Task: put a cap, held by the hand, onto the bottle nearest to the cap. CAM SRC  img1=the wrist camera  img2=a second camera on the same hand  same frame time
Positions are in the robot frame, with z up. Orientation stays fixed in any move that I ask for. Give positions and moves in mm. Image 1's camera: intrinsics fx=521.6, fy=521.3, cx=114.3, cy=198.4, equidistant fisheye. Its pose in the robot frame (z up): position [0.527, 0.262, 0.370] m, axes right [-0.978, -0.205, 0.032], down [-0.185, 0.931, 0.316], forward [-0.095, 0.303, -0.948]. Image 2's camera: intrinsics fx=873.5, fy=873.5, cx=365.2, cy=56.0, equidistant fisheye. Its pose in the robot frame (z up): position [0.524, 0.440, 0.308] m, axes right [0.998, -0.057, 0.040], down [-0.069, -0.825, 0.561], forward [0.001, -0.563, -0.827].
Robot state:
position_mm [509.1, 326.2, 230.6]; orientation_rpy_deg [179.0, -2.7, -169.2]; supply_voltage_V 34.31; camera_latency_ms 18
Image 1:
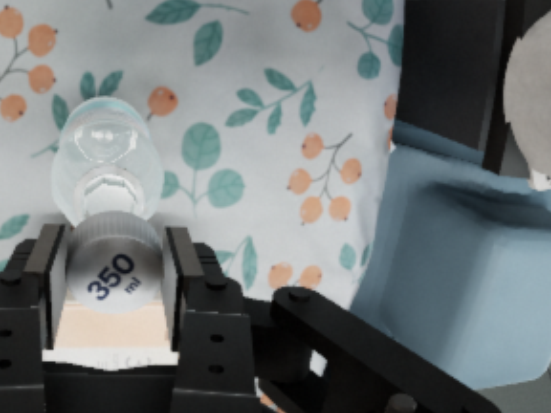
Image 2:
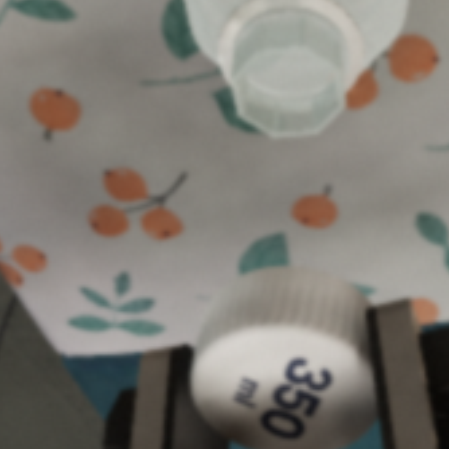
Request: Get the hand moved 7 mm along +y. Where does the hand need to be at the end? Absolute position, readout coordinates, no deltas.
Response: [509.1, 333.2, 230.6]
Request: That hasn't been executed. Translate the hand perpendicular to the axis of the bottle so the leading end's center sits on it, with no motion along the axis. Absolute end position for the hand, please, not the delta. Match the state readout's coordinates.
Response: [507.6, 333.2, 230.6]
